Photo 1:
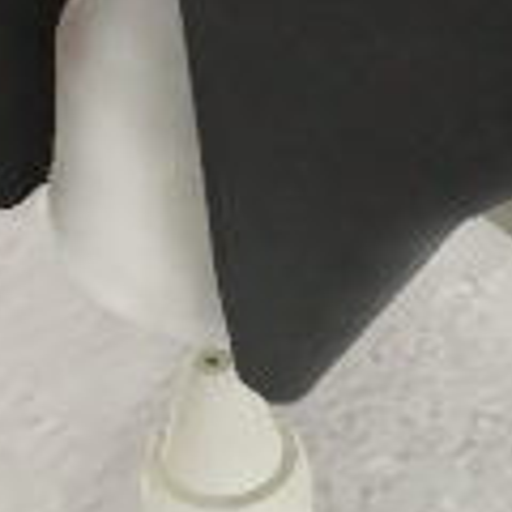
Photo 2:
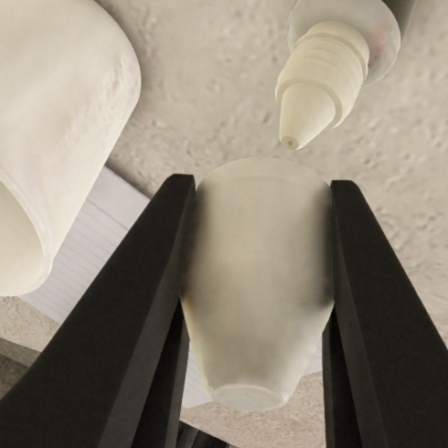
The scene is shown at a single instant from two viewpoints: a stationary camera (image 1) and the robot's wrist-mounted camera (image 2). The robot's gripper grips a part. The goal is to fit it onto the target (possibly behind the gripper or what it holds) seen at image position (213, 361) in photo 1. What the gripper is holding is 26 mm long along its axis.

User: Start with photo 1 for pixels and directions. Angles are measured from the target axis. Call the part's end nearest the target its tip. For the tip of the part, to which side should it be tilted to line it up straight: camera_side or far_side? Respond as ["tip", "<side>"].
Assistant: ["tip", "camera_side"]

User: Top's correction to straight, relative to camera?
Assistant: 11° away from the camera.

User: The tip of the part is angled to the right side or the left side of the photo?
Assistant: It is angled to the left side.
